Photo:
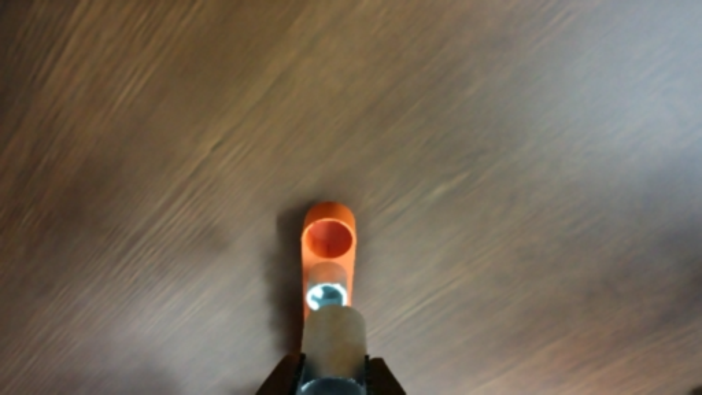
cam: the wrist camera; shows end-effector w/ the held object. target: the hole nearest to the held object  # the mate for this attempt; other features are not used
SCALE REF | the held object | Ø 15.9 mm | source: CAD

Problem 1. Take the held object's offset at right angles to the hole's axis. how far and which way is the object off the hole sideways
3.0 mm right

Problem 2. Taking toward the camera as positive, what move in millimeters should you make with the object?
-2.4 mm
